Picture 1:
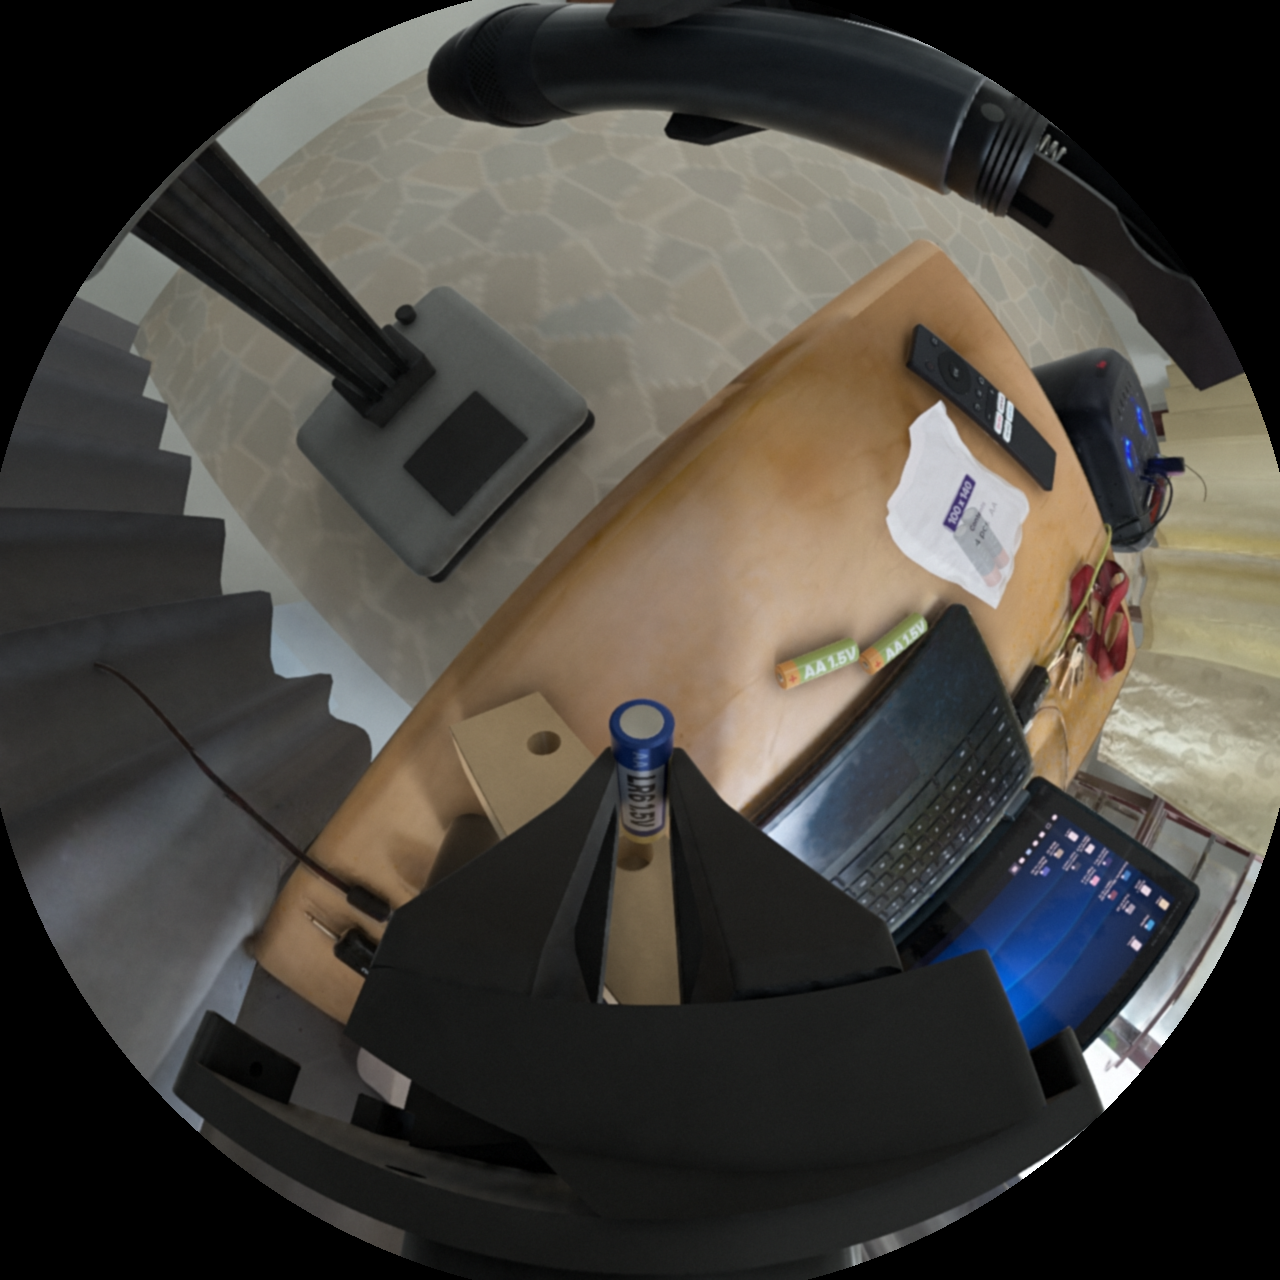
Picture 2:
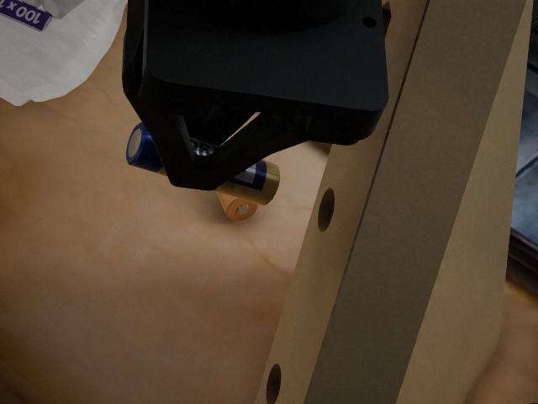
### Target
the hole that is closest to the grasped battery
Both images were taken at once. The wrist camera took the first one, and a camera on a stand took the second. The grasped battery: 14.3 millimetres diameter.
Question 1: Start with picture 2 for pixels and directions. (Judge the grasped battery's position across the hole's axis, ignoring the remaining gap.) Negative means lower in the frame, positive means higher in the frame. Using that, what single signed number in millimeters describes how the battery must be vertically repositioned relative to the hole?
-4.4 mm

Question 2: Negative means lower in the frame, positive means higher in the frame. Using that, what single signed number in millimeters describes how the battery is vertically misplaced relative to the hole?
+4.4 mm

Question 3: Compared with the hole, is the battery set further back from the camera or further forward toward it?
Further back

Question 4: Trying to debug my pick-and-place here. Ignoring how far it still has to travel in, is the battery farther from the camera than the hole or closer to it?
Farther

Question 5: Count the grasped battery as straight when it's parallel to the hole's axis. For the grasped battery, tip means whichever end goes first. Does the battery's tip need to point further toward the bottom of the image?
No

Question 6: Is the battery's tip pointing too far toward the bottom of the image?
Yes

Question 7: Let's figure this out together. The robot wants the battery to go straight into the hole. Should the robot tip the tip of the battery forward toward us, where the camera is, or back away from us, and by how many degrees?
Forward toward us, 7 degrees.

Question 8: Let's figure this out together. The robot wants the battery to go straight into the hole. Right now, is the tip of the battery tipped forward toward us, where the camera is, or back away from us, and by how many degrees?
Back away from us, 7 degrees.
